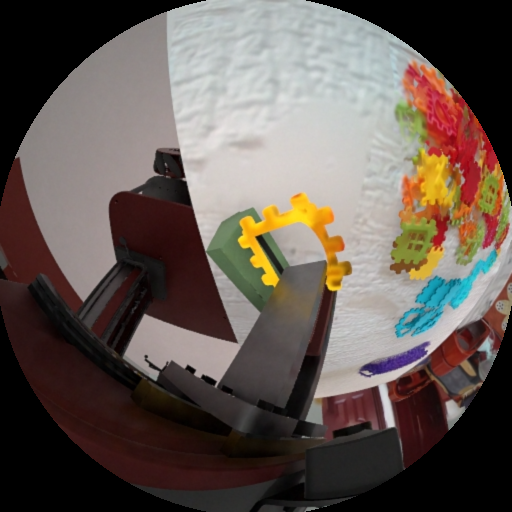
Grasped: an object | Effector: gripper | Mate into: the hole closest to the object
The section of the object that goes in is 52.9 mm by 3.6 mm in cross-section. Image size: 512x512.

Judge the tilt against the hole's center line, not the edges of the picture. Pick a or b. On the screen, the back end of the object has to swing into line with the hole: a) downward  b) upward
a

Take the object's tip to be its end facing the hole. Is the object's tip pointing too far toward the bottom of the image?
Yes

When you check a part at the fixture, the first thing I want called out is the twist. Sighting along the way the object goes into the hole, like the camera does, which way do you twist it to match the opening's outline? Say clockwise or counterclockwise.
counterclockwise

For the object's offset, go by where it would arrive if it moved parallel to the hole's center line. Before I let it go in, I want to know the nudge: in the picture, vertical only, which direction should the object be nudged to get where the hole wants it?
Up

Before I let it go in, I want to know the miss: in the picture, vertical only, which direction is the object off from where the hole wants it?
Down

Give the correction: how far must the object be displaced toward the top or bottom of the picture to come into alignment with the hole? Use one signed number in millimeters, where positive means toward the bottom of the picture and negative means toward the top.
-1.4 mm

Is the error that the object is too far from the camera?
No
